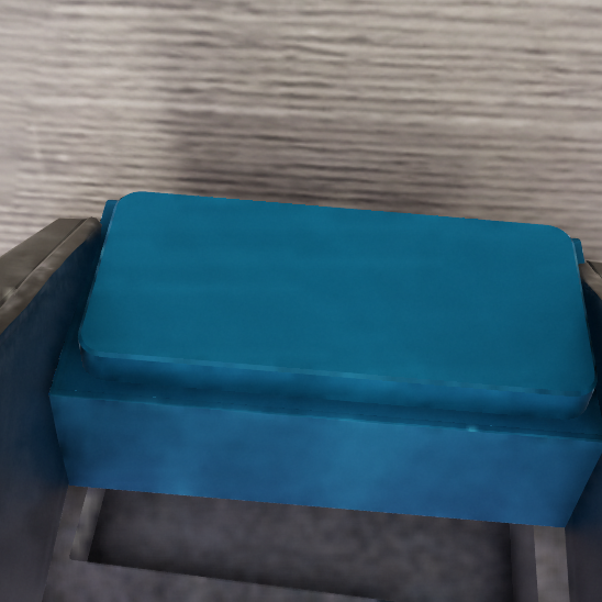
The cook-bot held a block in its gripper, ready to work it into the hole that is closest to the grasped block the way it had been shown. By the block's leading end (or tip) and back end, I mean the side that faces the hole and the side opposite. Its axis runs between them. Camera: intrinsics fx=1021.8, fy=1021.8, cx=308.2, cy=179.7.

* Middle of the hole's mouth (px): x=314, y=479
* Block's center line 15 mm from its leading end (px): x=335, y=331
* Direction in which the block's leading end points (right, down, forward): [-0.05, 0.73, 0.68]
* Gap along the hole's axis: 21.5 mm
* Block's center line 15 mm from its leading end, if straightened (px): x=339, y=334
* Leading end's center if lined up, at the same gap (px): x=328, y=399
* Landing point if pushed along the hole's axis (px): x=314, y=480
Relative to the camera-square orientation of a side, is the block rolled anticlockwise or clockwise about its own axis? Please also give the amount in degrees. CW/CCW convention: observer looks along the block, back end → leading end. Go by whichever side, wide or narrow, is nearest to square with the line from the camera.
3° anticlockwise
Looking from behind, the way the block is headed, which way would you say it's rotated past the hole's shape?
Counterclockwise.
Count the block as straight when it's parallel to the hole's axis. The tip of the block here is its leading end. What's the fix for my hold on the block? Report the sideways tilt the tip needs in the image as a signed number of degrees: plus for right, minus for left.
-2°
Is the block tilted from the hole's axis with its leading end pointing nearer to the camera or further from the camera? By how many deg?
1° nearer
